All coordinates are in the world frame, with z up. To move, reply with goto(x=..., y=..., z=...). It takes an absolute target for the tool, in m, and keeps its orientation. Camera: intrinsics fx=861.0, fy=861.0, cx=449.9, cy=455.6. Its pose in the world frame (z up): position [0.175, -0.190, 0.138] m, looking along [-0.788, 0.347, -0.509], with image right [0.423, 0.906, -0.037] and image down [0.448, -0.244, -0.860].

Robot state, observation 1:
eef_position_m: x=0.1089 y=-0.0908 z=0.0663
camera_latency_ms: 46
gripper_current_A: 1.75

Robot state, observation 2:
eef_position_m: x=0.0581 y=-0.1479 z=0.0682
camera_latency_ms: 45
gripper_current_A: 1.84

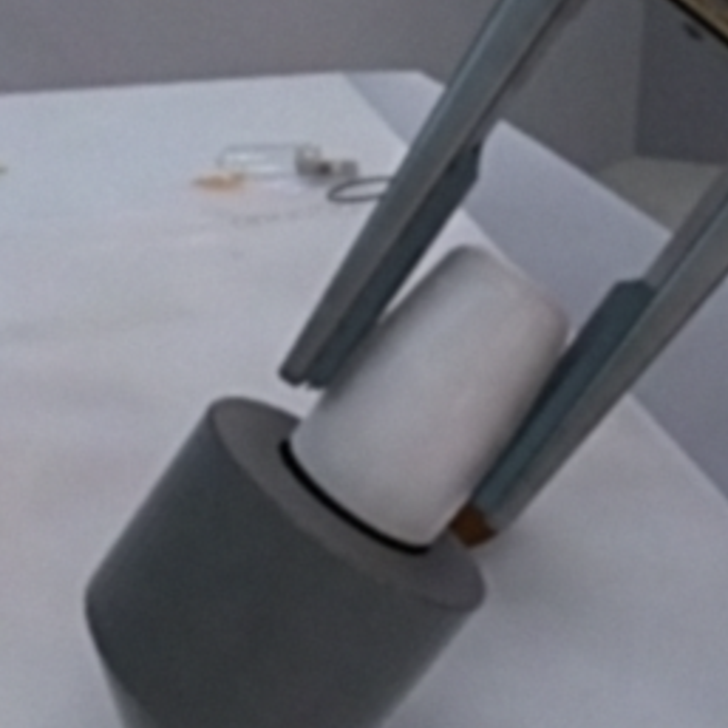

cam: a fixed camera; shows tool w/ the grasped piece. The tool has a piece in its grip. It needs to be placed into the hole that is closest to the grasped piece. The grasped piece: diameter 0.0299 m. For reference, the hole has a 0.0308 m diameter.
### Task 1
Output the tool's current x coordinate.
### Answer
0.0581
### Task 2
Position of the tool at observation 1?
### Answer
x=0.1089 y=-0.0908 z=0.0663
